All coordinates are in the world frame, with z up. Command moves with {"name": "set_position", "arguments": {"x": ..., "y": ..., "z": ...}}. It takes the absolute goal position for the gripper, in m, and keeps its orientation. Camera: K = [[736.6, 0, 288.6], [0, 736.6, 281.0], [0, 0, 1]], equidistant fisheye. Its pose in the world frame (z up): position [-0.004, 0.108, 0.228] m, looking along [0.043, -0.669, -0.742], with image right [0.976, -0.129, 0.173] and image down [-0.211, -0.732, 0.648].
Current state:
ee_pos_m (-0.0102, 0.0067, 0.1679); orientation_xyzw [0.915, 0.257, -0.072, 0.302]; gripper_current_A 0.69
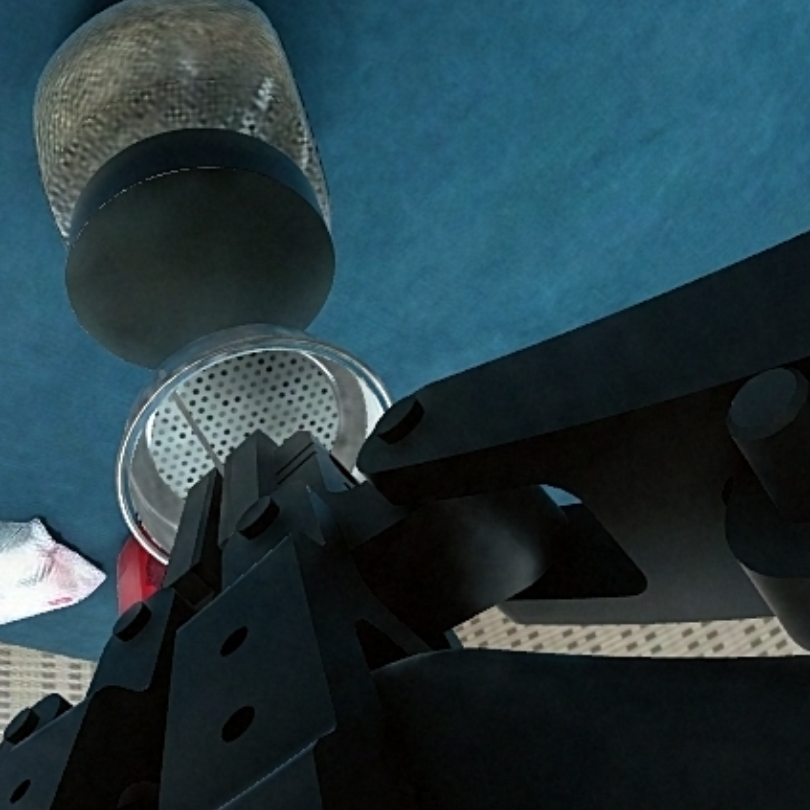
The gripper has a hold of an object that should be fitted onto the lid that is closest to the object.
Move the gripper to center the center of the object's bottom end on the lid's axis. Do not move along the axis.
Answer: {"name": "set_position", "arguments": {"x": -0.0147, "y": 0.0055, "z": 0.1679}}

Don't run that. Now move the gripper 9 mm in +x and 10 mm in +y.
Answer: {"name": "set_position", "arguments": {"x": -0.0012, "y": 0.0167, "z": 0.1679}}
